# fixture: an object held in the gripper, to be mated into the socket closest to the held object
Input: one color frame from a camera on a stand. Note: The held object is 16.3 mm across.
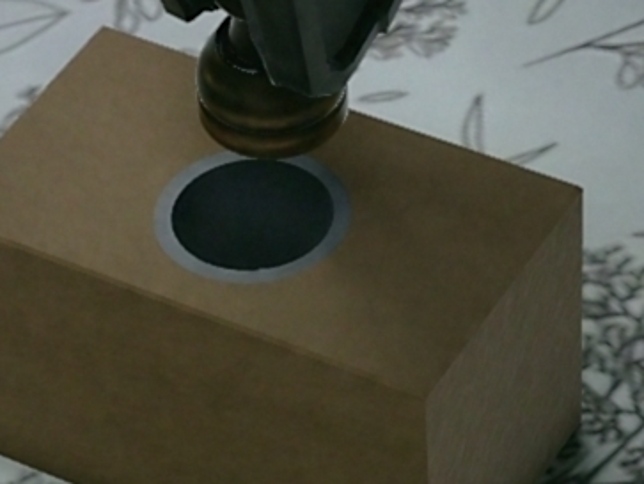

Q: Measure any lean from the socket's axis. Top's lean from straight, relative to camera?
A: 5° toward the camera.
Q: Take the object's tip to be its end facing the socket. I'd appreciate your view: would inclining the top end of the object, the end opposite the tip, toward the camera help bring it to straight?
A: No
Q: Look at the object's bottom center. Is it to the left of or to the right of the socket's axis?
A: right
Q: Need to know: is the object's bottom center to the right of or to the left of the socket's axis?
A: right
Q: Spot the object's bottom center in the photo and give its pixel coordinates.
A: (272, 105)
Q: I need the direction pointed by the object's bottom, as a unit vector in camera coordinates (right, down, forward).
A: [0.04, 0.61, 0.79]
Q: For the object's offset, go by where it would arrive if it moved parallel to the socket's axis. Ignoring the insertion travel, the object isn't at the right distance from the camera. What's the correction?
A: Bring it closer to the camera.
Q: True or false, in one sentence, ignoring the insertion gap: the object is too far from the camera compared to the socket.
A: True, it is too far from the camera.
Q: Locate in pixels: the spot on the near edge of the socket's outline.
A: (256, 270)
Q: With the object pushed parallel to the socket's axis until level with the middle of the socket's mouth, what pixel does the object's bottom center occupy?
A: (277, 165)
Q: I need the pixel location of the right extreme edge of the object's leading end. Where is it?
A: (348, 100)
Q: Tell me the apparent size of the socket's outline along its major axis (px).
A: 164 px
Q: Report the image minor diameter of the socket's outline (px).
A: 111 px
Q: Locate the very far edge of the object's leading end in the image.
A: (268, 51)
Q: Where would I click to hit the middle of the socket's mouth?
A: (252, 214)
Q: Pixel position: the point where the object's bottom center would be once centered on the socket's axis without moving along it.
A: (247, 154)
